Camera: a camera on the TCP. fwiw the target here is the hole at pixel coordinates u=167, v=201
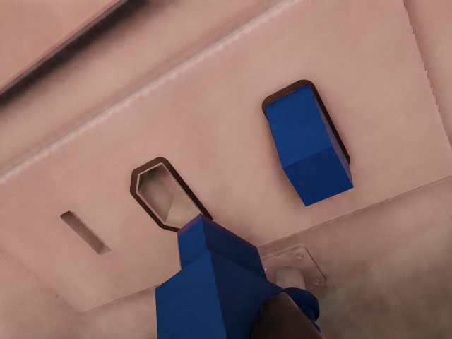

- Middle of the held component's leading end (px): x=215, y=242
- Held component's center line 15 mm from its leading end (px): x=231, y=316
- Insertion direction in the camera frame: [0.08, -0.54, 0.84]
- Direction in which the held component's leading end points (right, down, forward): [-0.19, -0.63, 0.75]
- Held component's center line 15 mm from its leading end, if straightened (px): x=204, y=310
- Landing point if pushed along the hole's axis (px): x=223, y=187
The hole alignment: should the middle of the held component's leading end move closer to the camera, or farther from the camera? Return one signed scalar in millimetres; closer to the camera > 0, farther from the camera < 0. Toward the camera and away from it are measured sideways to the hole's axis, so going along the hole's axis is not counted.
-8.4
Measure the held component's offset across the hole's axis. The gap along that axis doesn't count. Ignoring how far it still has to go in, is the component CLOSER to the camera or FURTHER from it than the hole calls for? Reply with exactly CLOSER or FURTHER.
CLOSER
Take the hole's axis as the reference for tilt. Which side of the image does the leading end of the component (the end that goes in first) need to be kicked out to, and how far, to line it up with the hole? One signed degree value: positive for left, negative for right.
-17°
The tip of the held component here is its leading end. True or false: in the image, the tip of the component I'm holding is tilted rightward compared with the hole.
False
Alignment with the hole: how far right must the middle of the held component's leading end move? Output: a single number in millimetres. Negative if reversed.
-12.2
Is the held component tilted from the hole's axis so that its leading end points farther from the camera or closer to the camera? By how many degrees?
Closer, 4°
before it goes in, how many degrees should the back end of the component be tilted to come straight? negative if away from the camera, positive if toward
+4°
